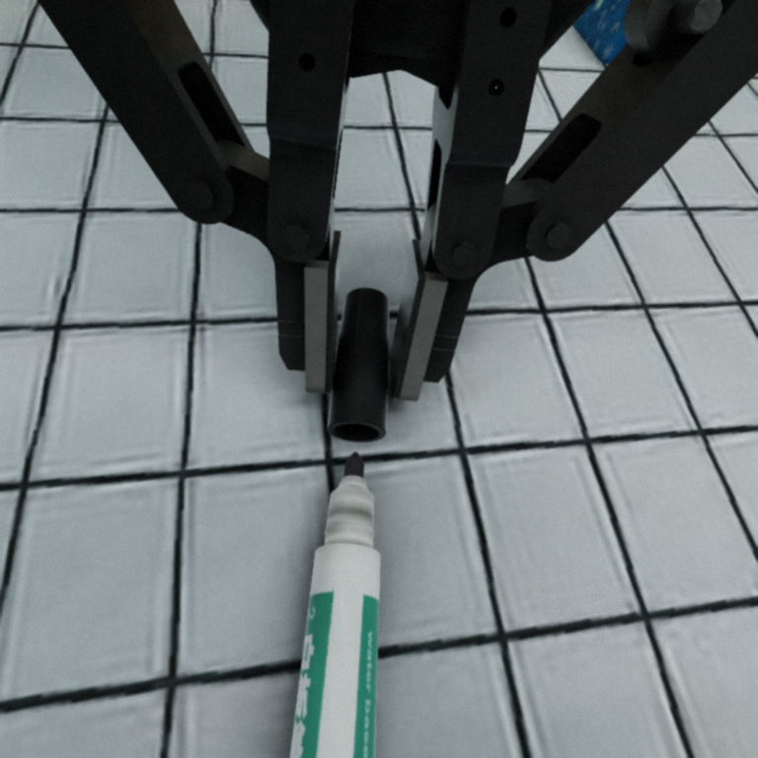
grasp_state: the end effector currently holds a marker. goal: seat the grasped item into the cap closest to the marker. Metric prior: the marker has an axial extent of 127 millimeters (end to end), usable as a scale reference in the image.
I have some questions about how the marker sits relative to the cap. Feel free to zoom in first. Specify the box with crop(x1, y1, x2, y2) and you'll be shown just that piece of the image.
crop(280, 350, 470, 540)
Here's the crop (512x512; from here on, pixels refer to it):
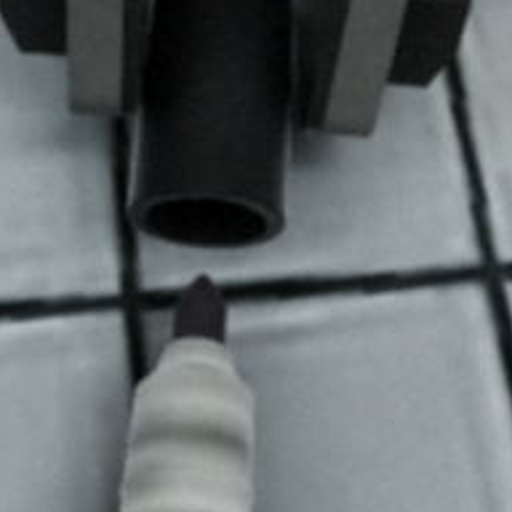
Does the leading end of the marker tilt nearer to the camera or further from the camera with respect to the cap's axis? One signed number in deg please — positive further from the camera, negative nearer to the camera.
+10
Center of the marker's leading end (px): [203, 277]
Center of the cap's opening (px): [206, 222]
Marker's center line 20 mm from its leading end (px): [188, 480]
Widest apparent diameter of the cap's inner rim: 123 px
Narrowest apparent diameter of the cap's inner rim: 45 px
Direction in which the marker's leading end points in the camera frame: [0.04, -0.79, 0.61]
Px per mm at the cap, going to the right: 10.2
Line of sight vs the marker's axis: 61°
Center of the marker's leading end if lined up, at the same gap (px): [202, 275]
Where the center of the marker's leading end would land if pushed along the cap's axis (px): [207, 223]
